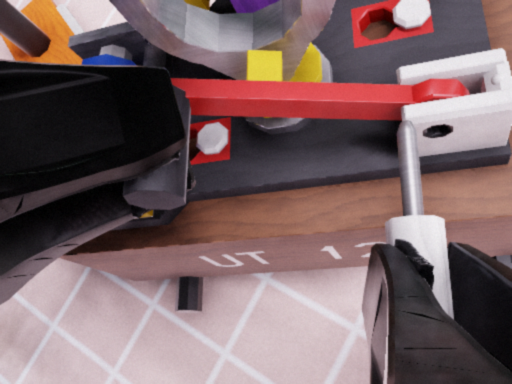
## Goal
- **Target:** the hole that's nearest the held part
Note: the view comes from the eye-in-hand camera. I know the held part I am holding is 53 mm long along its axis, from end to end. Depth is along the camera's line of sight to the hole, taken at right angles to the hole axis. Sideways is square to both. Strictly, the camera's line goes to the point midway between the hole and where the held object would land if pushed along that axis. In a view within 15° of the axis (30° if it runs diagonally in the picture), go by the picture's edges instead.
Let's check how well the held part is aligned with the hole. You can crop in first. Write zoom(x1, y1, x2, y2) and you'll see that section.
zoom(322, 60, 512, 250)
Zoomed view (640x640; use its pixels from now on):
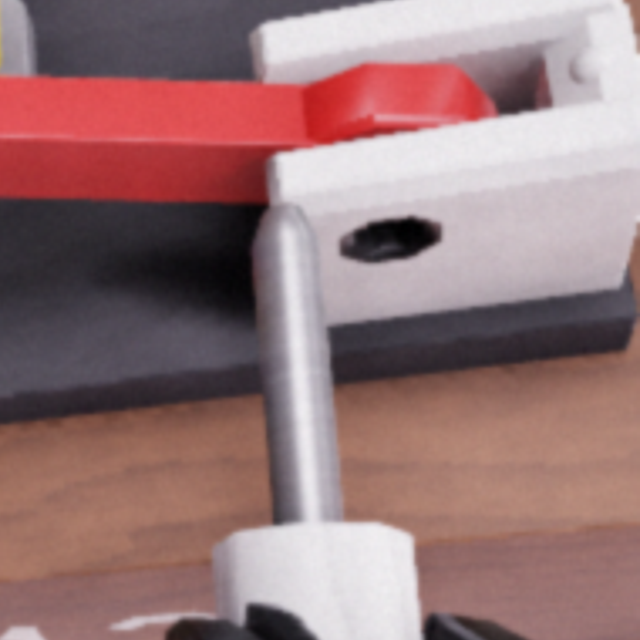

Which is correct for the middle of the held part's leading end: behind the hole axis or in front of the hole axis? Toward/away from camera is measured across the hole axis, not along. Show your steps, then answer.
Leading end at (282, 207), hole at (389, 239)
Gap along the axis ≈ 1.3 mm
Pushed straight in, it lands at (280, 192)
Its miss has a component of 63.8 px toward the viewer
Scale that way ≈ 5.63 px/mm
Offset = 63.8 / 5.63 = 11.3 mm
Final answer: in front

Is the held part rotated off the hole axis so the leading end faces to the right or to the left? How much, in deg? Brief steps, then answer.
Leading end at (282, 207)
30 mm back along its center line: (313, 591)
If it were straight, that would be at (325, 581)
The difference has a component of 14.5 px to the left
At about 14.52 px/mm, that's 14.5 / 14.52 = 1.0 mm
Its tail end leans asin(1.0 / 30) = 2° that way, so its leading end points to the right
Final answer: right, 2°

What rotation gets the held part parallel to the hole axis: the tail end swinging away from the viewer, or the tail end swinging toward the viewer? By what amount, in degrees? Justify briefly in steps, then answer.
If it were straight, the held part would be seen about 63° from end-on
It's seen about 69° from end-on
Its tail end leans 69 - 63 = 6° away from the viewer, so its leading end points toward the viewer
Final answer: toward, 6°

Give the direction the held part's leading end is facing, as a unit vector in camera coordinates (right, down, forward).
[0.00, -0.97, 0.24]

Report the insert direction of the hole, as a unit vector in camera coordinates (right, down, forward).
[0.00, -0.94, 0.35]

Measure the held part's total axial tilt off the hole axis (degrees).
6°

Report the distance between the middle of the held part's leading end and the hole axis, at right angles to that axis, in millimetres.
13.7 mm
